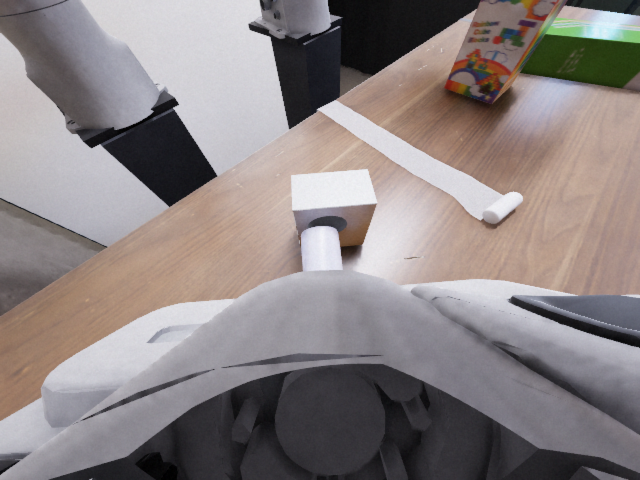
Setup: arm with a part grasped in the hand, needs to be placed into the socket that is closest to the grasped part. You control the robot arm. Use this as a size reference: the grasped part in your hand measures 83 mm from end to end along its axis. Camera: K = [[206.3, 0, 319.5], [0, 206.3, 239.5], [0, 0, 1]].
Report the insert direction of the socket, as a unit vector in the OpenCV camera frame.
[-0.09, -0.87, 0.49]

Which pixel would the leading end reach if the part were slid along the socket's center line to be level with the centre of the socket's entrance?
(318,229)

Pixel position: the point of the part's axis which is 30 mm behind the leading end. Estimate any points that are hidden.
(322,263)

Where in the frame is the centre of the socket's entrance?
(327,226)

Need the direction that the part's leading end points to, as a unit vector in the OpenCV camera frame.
[-0.09, -0.90, 0.42]

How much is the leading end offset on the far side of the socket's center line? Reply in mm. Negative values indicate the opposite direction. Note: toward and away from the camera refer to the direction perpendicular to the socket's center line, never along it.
3.9

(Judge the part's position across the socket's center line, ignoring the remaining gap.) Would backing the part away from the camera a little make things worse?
Yes

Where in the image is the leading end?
(319,233)

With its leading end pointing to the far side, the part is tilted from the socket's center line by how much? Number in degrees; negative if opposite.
-5

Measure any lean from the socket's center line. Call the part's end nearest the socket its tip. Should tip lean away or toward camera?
away

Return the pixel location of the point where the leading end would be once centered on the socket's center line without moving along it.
(327,230)

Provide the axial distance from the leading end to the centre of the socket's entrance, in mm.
4.2 mm

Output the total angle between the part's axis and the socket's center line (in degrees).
5 degrees
